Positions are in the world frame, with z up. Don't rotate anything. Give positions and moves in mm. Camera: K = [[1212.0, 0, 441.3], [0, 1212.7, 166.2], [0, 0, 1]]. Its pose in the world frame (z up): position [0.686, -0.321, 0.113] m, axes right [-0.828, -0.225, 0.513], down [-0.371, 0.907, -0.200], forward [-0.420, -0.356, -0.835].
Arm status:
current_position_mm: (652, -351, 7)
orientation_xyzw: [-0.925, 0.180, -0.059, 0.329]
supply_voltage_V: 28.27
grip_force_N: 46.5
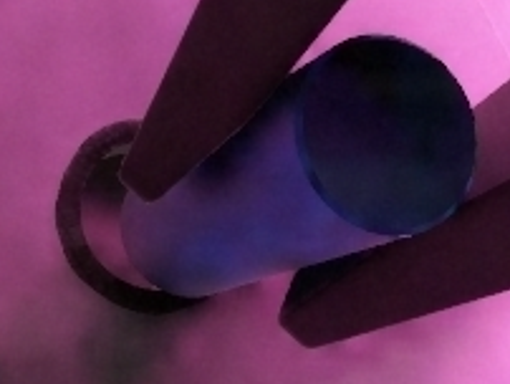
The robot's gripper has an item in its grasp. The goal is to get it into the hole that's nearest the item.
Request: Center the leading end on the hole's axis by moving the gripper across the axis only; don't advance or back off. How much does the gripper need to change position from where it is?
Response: (3, -1, 0)
